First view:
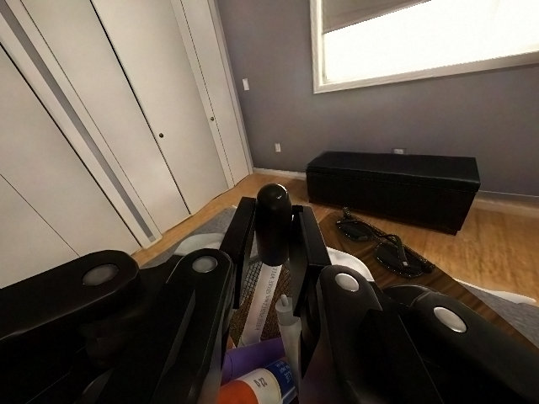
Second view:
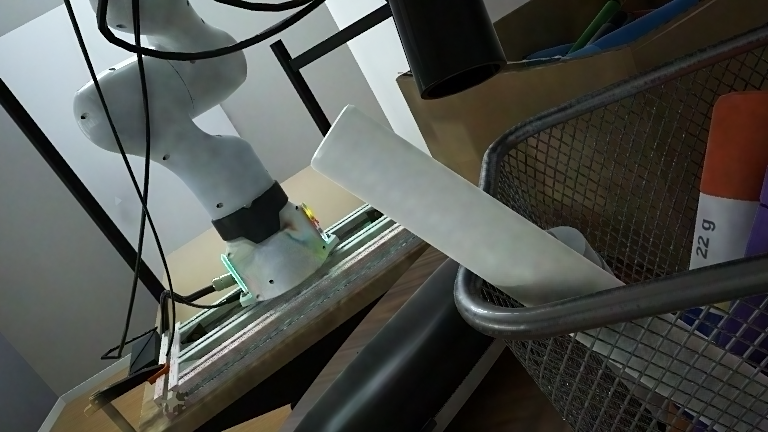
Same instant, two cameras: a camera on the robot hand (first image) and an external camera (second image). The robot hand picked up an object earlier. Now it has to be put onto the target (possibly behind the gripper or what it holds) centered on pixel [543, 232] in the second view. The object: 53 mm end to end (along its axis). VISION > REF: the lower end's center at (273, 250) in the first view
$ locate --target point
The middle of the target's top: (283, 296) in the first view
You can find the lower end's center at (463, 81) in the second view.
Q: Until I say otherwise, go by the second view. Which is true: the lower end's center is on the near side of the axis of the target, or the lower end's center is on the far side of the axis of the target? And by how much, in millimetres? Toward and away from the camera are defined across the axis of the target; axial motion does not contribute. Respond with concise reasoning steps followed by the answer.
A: The second view: lower end at (463, 81), target at (543, 232)
The first view: lower end at (273, 250), target at (283, 296)
Let g be the gap along the axis, d the offset away from the second view's camera, and s the offset to the right in the second view
s ≈ -2.6 mm
In the second view it looks 34.2 mm out along the axis: 0.87 g + 0.49 d + 0.01 s = 34.2
In the first view it looks 23.8 mm out along the axis: 0.57 g - 0.76 d - 0.31 s = 23.8
Solving: g = 39.6 mm, d = -0.5 mm
So: 0.5 mm to the near side

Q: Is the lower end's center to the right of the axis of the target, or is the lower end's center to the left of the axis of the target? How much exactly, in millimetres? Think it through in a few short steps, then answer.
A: Lower end at (463, 81), target at (543, 232)
Gap along the axis ≈ 39.4 mm
Pushed straight on, it lands at (533, 237)
Its miss has a component of 11.7 px left
Scale that way ≈ 4.51 px/mm
Offset = 11.7 / 4.51 = 2.6 mm
So: 2.6 mm left

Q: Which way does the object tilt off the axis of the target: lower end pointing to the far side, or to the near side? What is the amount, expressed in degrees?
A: 24° to the near side
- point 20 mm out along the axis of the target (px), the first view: (277, 276)
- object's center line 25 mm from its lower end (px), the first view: (273, 229)
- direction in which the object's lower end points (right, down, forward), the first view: [0.02, 0.61, 0.79]
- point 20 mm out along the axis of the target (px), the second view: (510, 157)
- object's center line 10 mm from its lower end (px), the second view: (447, 35)
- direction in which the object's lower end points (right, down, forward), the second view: [0.33, 0.94, -0.04]
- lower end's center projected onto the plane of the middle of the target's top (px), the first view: (285, 293)

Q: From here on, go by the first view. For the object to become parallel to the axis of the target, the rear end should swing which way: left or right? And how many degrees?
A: 6° left

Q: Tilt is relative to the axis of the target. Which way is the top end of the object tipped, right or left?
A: It's tipped right.
